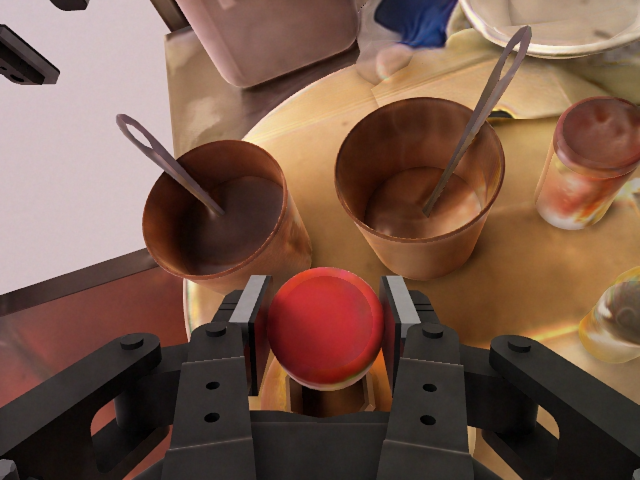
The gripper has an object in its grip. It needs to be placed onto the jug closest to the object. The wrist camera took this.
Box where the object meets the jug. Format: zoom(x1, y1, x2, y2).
zoom(170, 140, 510, 480)
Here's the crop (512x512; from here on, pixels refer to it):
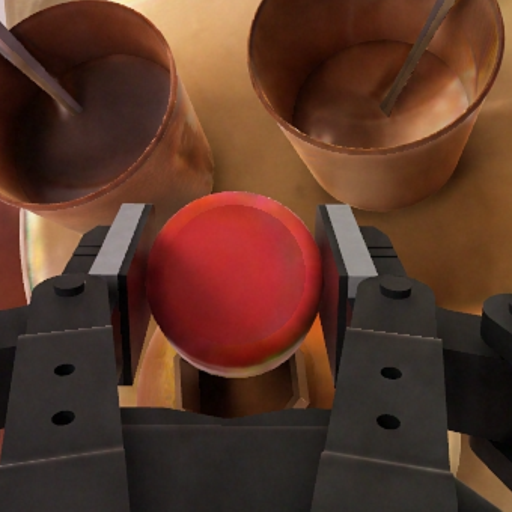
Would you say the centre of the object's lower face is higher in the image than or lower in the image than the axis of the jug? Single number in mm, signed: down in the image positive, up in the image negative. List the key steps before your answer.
Leading end at (235, 295), jug at (235, 377)
Gap along the axis ≈ 7.1 mm
Pushed straight on, it lands at (242, 301)
Its miss has a component of 75.4 px up in the image
Scale that way ≈ 4.48 px/mm
Offset = 75.4 / 4.48 = 16.8 mm
=> -16.8
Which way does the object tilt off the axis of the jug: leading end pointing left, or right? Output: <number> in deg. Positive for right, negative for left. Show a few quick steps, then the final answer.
Leading end at (235, 295)
20 mm back along its center line: (234, 274)
If it were straight, that would be at (213, 273)
The difference has a component of 21.2 px right
At about 4.9 px/mm, that's 21.2 / 4.9 = 4.3 mm
Its back end leans asin(4.3 / 20) = 12° that way, so its leading end points left
=> -12
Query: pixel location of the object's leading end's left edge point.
(155, 295)
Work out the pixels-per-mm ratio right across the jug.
4.4
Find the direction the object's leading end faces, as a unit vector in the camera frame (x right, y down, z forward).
[0.02, 0.39, 0.92]
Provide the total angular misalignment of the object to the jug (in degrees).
13
